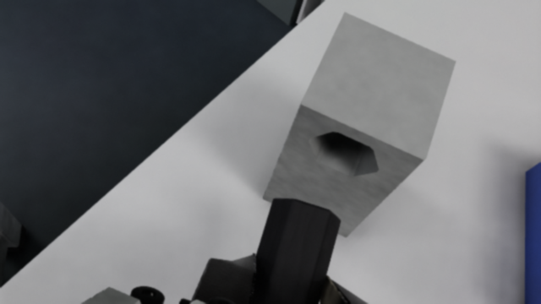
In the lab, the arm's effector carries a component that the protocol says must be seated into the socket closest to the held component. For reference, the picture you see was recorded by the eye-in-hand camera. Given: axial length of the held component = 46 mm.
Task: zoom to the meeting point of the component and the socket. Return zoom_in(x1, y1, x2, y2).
zoom_in(190, 64, 430, 304)
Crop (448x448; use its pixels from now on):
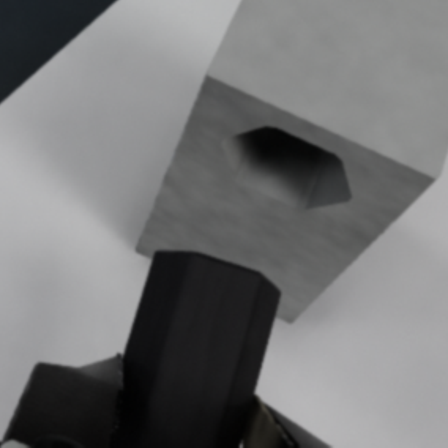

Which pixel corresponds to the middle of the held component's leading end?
(218, 268)

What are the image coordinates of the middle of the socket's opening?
(286, 170)

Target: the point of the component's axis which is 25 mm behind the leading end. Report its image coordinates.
(176, 416)

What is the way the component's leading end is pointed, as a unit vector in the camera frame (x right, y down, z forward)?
[0.29, -0.93, 0.24]

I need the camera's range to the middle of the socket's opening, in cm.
16.2 cm

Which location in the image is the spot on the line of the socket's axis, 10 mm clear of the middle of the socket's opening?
(266, 218)

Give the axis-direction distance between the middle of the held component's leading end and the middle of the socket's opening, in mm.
19 mm

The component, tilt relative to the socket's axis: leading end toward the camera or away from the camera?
toward

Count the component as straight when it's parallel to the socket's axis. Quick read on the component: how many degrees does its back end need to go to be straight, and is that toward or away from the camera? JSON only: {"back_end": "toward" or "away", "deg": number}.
{"back_end": "toward", "deg": 15}

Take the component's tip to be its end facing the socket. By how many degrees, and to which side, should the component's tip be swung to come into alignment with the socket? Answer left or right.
6 degrees, right

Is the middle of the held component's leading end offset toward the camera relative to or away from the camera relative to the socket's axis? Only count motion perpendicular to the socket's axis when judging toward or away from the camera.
away

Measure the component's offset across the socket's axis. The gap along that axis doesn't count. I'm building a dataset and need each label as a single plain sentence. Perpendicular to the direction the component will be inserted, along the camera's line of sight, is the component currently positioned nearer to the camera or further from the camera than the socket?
It is positioned further from the camera.

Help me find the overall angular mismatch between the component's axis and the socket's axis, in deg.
16°
